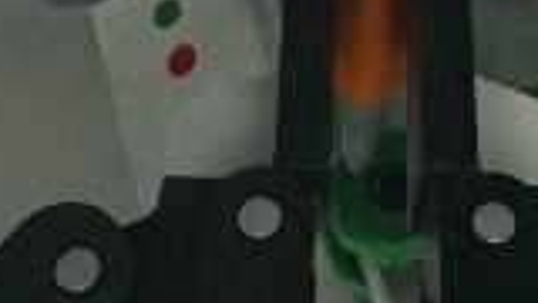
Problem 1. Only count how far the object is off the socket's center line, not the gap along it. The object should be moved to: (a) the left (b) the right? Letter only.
b
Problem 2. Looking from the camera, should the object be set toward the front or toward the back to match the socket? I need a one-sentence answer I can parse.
It should be set toward the front.
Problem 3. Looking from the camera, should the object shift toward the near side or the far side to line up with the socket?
Near side
